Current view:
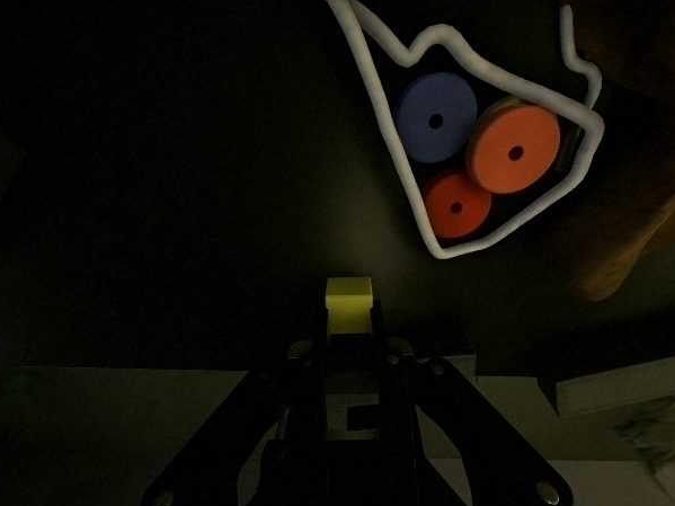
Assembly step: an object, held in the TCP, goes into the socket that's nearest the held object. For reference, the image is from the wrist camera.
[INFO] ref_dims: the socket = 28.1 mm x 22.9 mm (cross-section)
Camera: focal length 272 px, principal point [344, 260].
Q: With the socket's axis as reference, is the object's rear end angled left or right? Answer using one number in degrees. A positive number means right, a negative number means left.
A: 0.2

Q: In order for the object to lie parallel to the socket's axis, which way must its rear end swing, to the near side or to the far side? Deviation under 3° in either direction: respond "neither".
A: Near side

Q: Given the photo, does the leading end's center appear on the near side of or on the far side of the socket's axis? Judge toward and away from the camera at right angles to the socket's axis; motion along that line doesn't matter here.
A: Far side

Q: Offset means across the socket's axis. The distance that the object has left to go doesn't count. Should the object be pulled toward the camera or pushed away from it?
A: pulled

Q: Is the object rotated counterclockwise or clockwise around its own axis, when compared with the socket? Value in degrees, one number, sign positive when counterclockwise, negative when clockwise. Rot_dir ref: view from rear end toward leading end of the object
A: 0.0

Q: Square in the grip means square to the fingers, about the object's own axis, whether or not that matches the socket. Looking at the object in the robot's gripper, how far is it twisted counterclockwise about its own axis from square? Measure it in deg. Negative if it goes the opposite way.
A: -1.0

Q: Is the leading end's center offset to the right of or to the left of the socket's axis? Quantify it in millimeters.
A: 2.6 mm right

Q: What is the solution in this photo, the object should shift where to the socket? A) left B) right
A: A
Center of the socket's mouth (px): [347, 339]
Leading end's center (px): [350, 322]
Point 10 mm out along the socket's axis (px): [346, 328]
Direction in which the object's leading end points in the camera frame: [0.04, 0.89, 0.44]
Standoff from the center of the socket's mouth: 6.7 mm
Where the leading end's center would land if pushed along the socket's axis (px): [350, 330]
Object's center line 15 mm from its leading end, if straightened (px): [349, 305]
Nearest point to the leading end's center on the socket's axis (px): [346, 332]
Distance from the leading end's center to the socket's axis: 8.4 mm
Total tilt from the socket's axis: 5.7°
